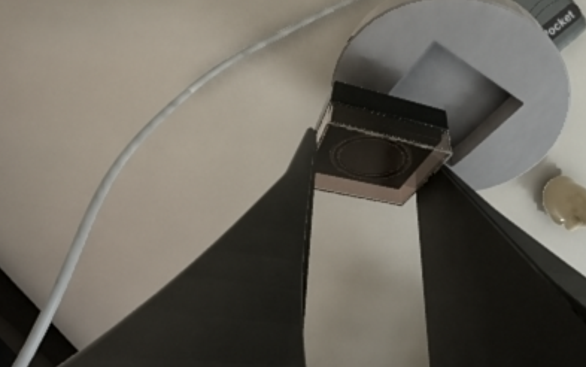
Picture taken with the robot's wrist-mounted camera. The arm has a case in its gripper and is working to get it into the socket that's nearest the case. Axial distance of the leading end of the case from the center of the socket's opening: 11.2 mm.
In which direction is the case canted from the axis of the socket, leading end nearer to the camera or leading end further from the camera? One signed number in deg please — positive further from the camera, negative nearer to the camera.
-15

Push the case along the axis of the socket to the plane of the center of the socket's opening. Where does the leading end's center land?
(377, 111)

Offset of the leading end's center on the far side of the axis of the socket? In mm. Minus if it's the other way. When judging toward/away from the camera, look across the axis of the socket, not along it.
4.8

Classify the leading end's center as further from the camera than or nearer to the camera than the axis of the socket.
Further

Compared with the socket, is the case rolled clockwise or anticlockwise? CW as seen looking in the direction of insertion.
Anticlockwise

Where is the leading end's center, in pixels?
(372, 128)

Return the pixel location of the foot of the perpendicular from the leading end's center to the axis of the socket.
(444, 127)

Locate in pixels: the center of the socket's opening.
(444, 110)

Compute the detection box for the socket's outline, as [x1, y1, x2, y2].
[369, 39, 525, 168]

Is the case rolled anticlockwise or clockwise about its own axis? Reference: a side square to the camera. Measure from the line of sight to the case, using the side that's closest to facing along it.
Clockwise

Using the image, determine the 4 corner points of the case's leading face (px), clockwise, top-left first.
(334, 78), (447, 109), (401, 166), (307, 145)

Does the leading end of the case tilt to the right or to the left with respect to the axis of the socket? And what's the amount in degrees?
8° left

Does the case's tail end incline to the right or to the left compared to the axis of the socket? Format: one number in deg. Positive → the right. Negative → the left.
8

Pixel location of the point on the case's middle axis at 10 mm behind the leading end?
(371, 151)
